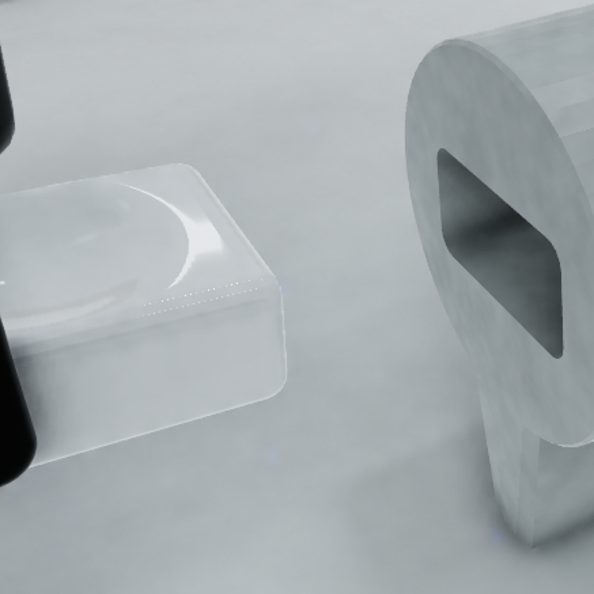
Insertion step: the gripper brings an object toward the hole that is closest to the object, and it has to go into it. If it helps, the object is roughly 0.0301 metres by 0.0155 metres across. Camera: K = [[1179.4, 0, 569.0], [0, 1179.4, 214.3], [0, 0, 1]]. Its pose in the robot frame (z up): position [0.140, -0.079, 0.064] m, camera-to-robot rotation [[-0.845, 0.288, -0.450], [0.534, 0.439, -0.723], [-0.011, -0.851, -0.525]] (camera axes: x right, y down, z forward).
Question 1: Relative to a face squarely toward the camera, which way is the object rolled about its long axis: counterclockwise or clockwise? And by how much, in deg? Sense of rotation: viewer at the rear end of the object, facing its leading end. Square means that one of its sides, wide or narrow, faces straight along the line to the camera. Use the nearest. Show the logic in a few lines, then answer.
Across its leading end, its midline runs from (241, 214) to (245, 323)
Square to the camera, that would run from (228, 207) to (258, 333)
So it's rolled about 35° clockwise
Final answer: Clockwise, 35 degrees
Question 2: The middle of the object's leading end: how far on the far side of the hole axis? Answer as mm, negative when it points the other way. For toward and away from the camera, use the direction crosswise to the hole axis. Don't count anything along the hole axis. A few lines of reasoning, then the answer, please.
Leading end at (243, 270), hole at (496, 248)
Gap along the axis ≈ 29.8 mm
Pushed straight in, it lands at (478, 195)
Its miss has a component of 0.4 px away from the camera
Scale that way ≈ 3.15 px/mm
Offset = 0.4 / 3.15 = 0.1 mm
Final answer: +0.1
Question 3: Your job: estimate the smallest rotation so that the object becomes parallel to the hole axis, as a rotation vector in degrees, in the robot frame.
[0, 6, -1]
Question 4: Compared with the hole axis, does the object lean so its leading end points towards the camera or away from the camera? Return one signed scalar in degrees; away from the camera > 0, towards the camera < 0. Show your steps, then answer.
If it were straight, the object would be seen about 79° from end-on
It's seen about 74° from end-on
Its rear end leans 79 - 74 = 5° towards the camera, so its leading end points away from the camera
Final answer: +5
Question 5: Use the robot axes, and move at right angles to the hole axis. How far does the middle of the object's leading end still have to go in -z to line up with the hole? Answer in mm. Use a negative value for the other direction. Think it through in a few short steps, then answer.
Move down in the image ≈ 6.9 mm, along [0.00, 0.57, -0.82]
Move away from the camera ≈ -0.1 mm, along [0.00, -0.82, -0.57]
z: 6.9 × -0.82 + -0.1 × -0.57 = -5.6 mm
Final answer: +5.6
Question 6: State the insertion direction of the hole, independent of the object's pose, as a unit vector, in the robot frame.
[-1.00, 0.00, 0.00]
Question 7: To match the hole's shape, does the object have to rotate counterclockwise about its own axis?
Yes
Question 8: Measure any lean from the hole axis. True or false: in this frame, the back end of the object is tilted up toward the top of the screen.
True
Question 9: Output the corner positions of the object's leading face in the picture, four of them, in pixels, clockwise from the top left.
(197, 155), (292, 283), (294, 396), (203, 259)
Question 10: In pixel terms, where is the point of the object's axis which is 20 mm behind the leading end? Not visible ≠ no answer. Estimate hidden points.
(54, 313)
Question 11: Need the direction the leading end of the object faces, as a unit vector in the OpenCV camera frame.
[0.83, -0.20, 0.52]
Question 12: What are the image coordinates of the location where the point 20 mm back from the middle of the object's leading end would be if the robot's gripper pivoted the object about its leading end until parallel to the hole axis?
(57, 329)
